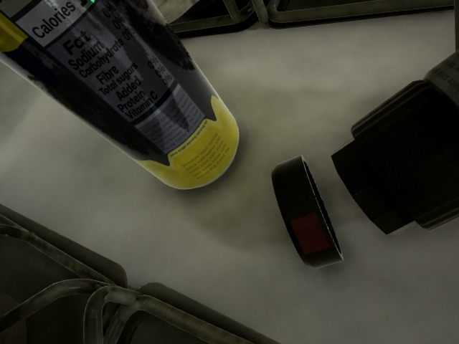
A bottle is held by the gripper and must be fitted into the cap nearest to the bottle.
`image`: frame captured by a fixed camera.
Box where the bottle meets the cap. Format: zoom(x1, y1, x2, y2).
zoom(229, 60, 459, 290)
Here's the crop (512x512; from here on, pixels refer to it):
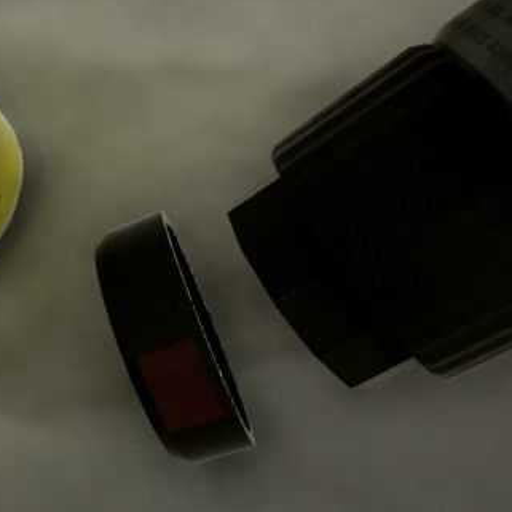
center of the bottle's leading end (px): (295, 292)
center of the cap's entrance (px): (207, 323)
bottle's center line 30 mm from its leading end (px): (483, 181)
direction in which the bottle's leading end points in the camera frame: [-0.69, 0.55, 0.46]
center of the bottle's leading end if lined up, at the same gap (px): (295, 293)
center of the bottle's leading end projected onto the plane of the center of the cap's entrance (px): (207, 322)

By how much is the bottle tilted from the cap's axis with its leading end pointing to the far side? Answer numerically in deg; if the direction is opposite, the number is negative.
15

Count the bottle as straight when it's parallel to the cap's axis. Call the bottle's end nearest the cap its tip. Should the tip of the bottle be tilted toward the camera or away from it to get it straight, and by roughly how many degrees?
Toward the camera, 15°

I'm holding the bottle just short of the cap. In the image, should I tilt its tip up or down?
Up

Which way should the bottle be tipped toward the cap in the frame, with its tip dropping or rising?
rising

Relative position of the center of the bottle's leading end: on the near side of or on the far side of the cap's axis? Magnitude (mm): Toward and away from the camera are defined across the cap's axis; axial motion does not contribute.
Can't tell exactly from this view: somewhere between 6 mm to the near side and 17 mm to the far side. I'd look again from closer, or from another side.
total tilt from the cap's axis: 19°
